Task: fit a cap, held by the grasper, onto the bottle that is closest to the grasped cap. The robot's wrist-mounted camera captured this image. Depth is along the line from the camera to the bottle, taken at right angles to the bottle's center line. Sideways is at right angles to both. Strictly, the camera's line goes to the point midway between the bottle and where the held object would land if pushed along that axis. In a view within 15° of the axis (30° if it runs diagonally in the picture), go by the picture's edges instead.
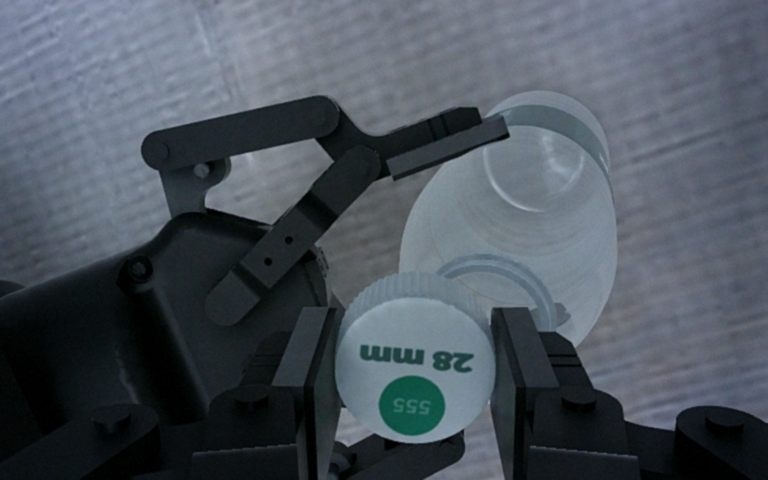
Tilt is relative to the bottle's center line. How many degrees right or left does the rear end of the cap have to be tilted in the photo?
11° left.
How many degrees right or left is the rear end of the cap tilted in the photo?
11° right.
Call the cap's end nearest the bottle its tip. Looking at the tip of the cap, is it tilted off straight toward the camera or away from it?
Away
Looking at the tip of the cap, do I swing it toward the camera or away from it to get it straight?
Toward
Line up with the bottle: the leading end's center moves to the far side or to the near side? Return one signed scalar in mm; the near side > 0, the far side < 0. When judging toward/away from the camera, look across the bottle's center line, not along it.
-1
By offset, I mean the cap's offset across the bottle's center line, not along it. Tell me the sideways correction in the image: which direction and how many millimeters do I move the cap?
Right, 12 mm
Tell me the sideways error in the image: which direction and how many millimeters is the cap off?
Left, 12 mm
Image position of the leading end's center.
[415, 343]
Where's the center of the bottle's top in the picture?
[476, 348]
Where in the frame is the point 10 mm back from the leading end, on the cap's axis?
[415, 364]
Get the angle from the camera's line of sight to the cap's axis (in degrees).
23
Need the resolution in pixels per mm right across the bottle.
4.8
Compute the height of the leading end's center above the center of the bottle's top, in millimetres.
11
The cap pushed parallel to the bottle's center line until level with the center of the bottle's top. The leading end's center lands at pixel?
[426, 323]
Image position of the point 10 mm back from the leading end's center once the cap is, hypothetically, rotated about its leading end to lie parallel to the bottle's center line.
[404, 364]
